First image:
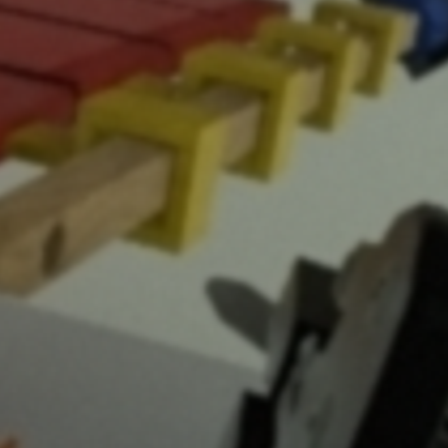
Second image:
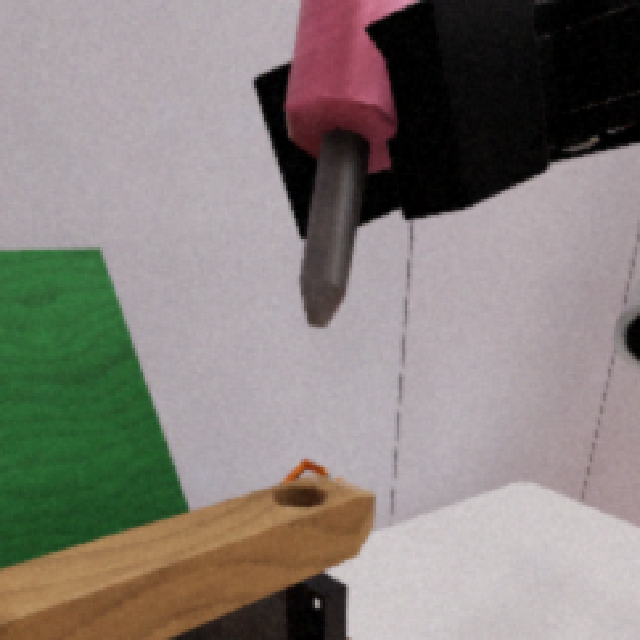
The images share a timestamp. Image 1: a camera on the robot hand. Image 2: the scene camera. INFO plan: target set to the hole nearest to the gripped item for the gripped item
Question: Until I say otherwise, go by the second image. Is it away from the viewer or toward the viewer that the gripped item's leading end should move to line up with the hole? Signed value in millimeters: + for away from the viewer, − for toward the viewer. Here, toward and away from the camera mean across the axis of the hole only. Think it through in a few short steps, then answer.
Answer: The second image: leading end at (316, 326), hole at (299, 496)
The first image: leading end at (208, 283), hole at (53, 250)
Let g be the gap along the axis, d the offset away from the second image's camera, and s the offset to the right in the second image
s ≈ 2.0 mm
In the second image it looks 18.1 mm out along the axis: 0.91 g + 0.42 d - 0.01 s = 18.1
In the first image it looks -0.9 mm across the axis (down is positive): 0.94 d - 0.33 s = -0.9
Solving: g = 20.0 mm, d = -0.3 mm
Answer: +0.3
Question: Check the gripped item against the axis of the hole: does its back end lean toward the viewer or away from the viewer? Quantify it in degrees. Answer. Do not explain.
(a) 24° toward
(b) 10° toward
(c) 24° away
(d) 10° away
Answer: c
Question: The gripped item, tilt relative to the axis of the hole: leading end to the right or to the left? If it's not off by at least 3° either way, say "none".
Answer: Left
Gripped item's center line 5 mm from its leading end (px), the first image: (239, 306)
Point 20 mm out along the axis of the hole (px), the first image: (210, 292)
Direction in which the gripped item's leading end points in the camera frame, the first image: [-0.72, -0.54, 0.43]
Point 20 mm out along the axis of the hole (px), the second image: (297, 325)
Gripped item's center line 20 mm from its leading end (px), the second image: (348, 133)
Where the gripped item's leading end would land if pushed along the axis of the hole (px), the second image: (316, 497)
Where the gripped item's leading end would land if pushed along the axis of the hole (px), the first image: (49, 241)
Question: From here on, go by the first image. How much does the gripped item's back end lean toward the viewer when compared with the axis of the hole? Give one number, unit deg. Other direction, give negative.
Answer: +18
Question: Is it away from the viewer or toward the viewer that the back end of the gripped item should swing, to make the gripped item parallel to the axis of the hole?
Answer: Away
